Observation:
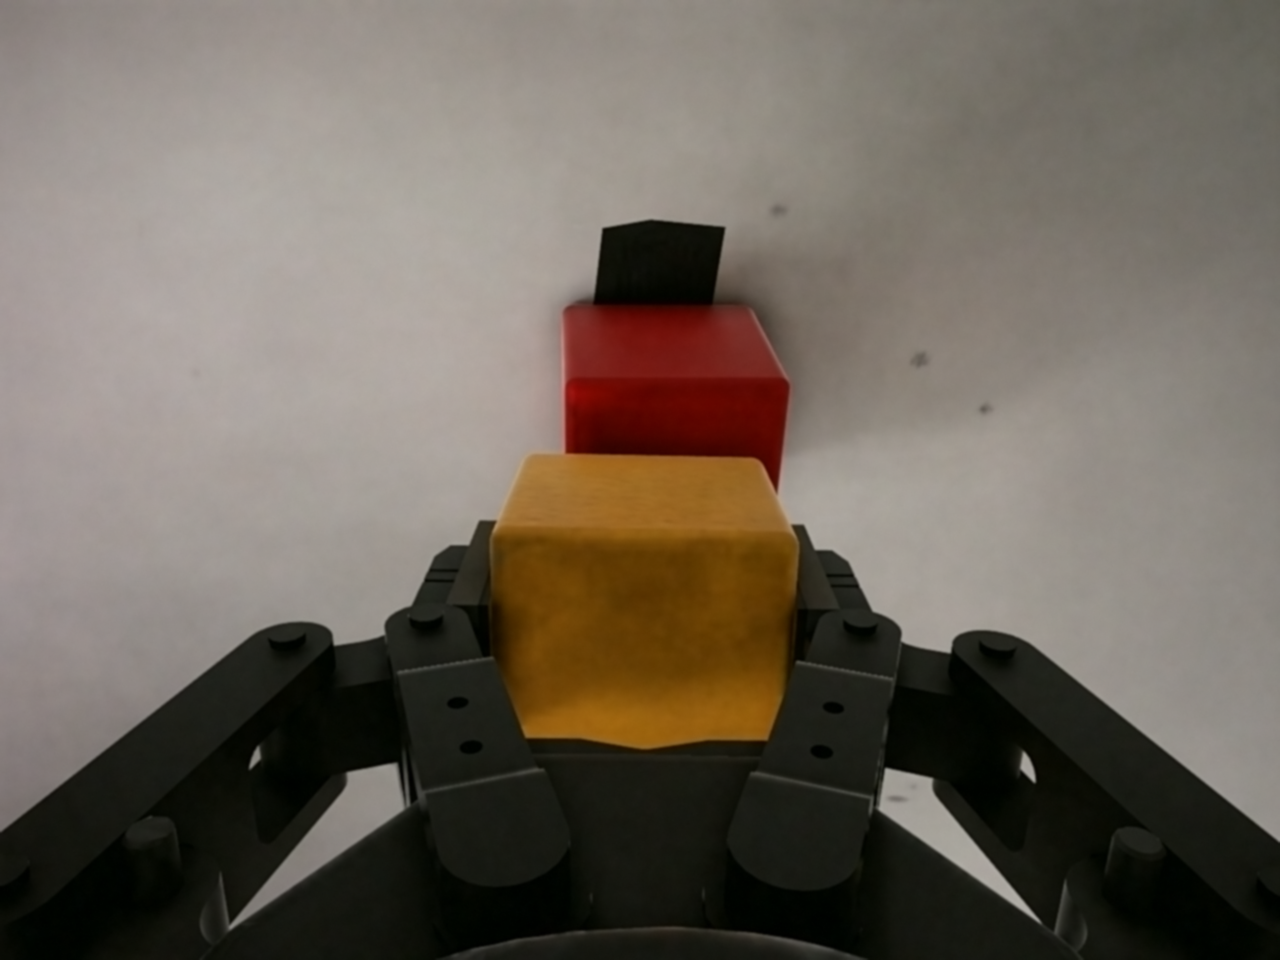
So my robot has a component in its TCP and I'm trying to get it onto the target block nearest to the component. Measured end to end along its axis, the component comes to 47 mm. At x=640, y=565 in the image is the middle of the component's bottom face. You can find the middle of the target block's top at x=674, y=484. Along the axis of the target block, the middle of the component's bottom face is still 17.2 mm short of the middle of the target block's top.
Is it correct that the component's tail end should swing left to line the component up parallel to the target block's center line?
No

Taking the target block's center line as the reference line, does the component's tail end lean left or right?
Left

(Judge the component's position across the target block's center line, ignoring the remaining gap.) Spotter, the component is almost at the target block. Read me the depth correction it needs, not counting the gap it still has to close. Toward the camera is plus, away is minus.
+7.2 mm

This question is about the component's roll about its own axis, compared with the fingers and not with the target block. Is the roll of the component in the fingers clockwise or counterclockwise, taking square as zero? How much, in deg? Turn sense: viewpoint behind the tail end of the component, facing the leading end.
0°

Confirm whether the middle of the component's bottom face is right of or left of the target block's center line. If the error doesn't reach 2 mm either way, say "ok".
Left

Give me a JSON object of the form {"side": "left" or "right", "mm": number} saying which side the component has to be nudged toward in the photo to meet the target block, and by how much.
{"side": "right", "mm": 10.0}

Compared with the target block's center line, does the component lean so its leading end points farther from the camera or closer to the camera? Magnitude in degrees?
Farther, 14°

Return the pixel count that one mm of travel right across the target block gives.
4.7

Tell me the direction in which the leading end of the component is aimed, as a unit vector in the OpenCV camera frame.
[0.00, -0.28, 0.96]

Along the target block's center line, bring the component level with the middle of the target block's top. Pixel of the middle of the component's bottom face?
x=633, y=520
